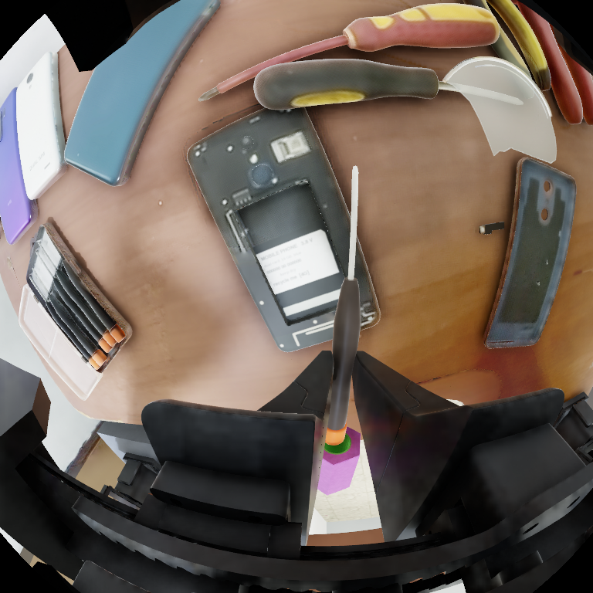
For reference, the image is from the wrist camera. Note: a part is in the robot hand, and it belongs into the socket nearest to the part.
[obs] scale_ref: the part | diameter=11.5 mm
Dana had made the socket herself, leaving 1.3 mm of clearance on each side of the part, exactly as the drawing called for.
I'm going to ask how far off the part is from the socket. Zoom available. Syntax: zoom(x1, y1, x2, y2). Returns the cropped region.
zoom(290, 380, 400, 490)
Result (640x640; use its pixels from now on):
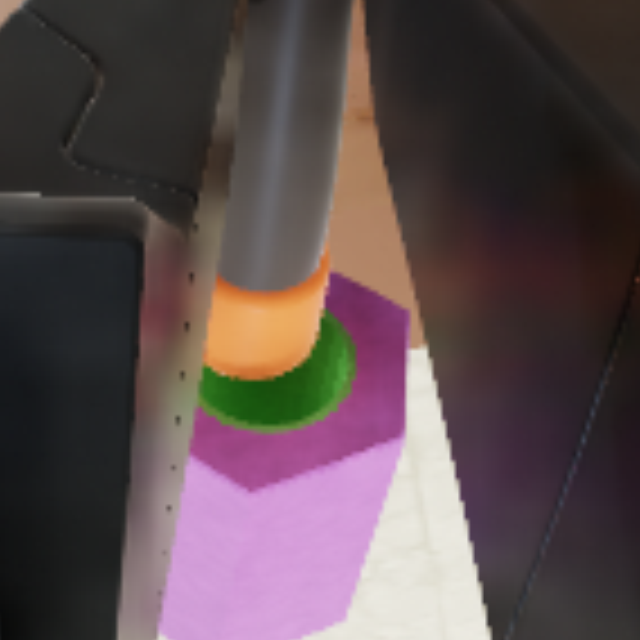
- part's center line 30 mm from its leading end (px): [283, 103]
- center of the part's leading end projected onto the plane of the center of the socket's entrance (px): [249, 338]
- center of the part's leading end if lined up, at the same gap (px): [267, 357]
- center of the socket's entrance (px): [267, 359]
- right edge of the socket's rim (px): [348, 368]
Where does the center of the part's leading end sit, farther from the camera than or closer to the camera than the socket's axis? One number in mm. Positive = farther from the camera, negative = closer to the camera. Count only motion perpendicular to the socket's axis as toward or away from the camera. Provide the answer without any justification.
2.2
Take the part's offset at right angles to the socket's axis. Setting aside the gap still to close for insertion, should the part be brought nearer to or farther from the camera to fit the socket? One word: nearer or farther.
nearer
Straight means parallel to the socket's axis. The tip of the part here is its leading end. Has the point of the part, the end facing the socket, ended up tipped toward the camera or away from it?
Toward the camera
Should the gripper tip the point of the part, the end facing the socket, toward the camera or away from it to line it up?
Away from it
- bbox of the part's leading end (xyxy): [184, 286, 315, 386]
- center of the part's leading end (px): [249, 335]
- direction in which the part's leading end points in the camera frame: [0.00, 0.93, 0.38]
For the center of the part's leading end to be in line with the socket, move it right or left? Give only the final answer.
right
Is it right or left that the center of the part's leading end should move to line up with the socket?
right
